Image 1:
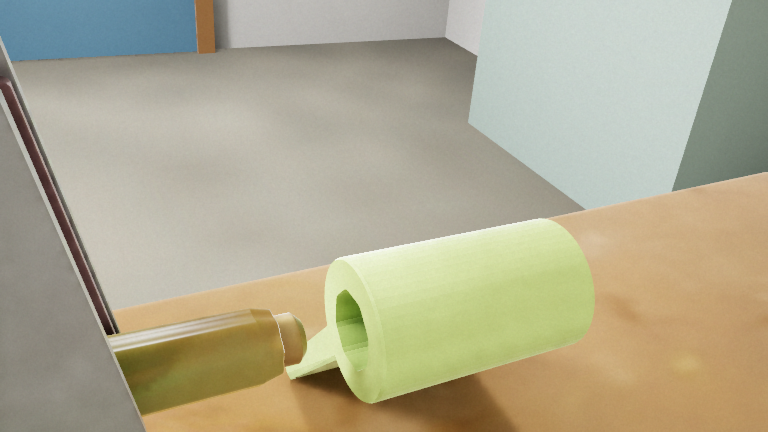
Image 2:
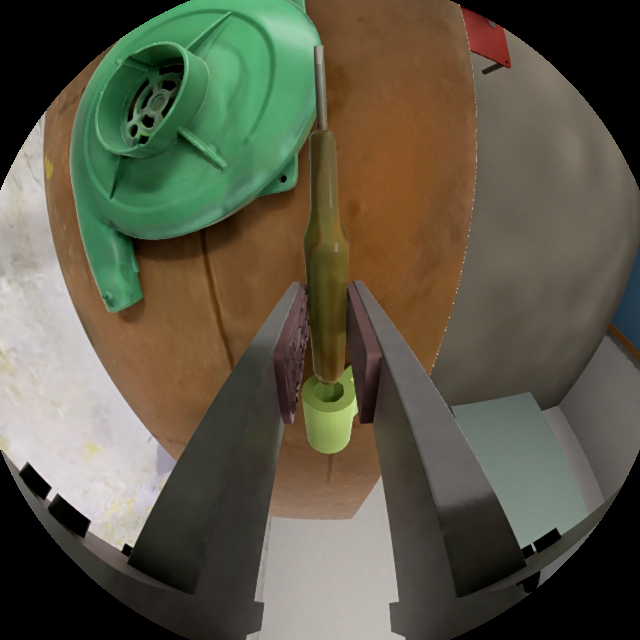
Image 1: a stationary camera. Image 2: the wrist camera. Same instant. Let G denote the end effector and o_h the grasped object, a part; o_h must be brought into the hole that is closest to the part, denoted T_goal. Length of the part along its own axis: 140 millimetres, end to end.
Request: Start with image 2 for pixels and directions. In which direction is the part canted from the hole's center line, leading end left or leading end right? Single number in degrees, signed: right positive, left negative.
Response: 1
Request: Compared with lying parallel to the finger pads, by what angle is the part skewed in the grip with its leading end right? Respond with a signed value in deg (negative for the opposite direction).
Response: 0
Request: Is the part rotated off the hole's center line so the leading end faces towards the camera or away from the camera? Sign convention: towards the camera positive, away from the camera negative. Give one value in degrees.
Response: -1
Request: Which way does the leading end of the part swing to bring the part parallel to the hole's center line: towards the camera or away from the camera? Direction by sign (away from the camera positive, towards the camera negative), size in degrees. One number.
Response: -1
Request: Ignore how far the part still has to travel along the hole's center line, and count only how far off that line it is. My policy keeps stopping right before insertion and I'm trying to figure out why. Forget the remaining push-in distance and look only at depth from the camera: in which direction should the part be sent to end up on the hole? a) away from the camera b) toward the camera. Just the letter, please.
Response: a
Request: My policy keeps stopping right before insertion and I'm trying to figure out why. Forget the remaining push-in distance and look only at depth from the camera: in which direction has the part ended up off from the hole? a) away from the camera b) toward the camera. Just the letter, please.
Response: b
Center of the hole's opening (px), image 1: (351, 330)
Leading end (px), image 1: (300, 336)
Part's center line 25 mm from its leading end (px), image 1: (168, 366)
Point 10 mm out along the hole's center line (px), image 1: (304, 341)
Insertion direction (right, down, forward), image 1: [0.90, -0.16, 0.41]
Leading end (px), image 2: (328, 379)
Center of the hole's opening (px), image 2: (328, 390)
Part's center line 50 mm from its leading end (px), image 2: (327, 290)
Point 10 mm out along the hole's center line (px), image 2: (328, 378)
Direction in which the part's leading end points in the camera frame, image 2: [0.04, 0.82, 0.57]
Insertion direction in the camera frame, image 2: [0.02, 0.83, 0.55]
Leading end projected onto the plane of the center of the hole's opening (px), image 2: (328, 392)
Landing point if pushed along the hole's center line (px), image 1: (351, 324)
